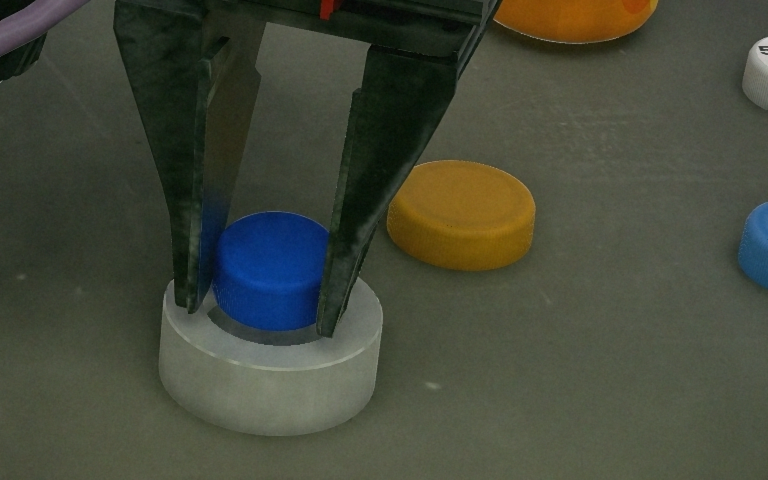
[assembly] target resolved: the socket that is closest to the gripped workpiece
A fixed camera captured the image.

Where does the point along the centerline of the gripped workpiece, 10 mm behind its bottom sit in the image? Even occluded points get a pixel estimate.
[277, 258]
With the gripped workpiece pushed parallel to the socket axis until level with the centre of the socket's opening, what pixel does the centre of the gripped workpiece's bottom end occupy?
[273, 304]
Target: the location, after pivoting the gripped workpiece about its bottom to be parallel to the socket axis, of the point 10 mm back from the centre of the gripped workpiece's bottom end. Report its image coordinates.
[278, 254]
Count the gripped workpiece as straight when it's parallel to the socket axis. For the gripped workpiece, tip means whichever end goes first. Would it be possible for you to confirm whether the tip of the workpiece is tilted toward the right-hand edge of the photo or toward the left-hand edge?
It is tilted toward the right-hand edge.
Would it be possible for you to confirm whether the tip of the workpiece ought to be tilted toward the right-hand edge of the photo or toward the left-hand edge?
It ought to be tilted toward the left-hand edge.
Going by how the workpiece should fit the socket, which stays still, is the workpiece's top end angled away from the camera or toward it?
The top end is angled 8 degrees toward the camera.
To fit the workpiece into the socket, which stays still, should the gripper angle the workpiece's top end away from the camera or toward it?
Angle the top end 8 degrees away from the camera.
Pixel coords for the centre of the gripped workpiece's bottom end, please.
[275, 289]
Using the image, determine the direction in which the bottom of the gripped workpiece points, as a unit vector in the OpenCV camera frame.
[-0.07, 0.77, 0.64]
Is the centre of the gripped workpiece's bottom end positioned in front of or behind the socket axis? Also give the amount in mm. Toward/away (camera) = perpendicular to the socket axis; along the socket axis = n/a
0.5 mm behind
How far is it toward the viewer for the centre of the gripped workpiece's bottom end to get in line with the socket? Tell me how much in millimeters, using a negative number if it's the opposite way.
0.5
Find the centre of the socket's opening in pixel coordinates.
[273, 305]
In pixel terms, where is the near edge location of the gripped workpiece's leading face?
[271, 331]
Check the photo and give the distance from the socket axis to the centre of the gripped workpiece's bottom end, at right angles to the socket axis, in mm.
0.5
